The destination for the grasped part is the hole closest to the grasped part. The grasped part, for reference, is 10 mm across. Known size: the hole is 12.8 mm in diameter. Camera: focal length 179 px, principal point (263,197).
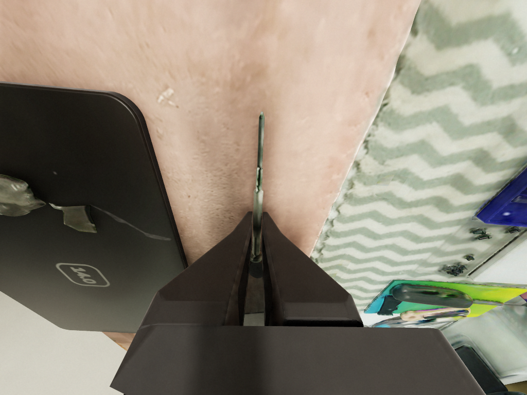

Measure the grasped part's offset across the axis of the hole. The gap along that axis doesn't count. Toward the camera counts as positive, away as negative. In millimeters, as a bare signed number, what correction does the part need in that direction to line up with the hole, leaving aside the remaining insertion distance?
7.6
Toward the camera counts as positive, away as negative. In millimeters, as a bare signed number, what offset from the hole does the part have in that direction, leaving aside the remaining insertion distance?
-7.6
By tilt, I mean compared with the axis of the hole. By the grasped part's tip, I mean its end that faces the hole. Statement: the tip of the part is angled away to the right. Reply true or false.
true
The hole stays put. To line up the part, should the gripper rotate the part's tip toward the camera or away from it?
Rotate the tip 3.5° away from the camera.
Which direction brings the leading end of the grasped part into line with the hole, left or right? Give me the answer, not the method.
right
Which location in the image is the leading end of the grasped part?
(255,258)
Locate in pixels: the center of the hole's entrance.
(257,269)
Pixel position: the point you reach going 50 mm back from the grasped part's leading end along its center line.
(258,203)
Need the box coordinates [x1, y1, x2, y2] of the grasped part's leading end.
[249, 253, 262, 263]
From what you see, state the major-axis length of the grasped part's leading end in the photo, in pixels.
13 px
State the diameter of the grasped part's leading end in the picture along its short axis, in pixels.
11 px
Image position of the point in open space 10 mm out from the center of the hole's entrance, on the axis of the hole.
(259,262)
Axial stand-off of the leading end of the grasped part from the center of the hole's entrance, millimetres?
2.4 mm
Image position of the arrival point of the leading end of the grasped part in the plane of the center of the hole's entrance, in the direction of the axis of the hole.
(255,259)
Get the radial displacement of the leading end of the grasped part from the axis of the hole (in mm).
8.3 mm
